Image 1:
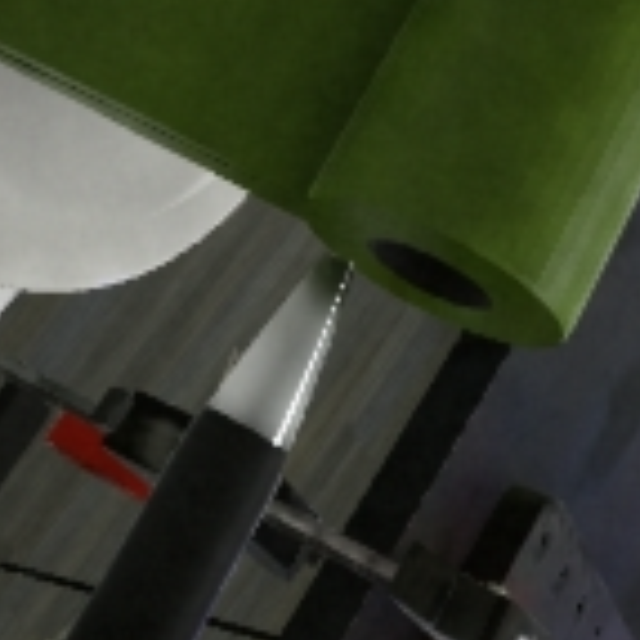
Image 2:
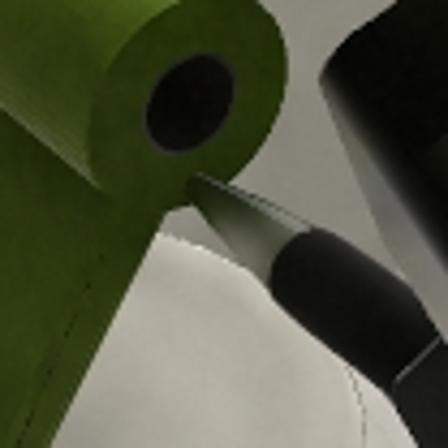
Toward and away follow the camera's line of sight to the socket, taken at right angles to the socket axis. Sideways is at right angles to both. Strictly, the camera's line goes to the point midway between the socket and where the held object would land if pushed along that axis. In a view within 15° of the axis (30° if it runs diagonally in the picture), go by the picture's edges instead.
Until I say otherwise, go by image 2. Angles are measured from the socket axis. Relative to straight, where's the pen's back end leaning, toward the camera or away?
It's leaning away from the camera.
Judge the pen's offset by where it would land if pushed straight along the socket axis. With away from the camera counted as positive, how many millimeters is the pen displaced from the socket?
6.8 mm
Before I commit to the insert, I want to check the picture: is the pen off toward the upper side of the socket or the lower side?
It's off toward the lower side in the picture.
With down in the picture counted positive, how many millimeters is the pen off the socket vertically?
6.9 mm
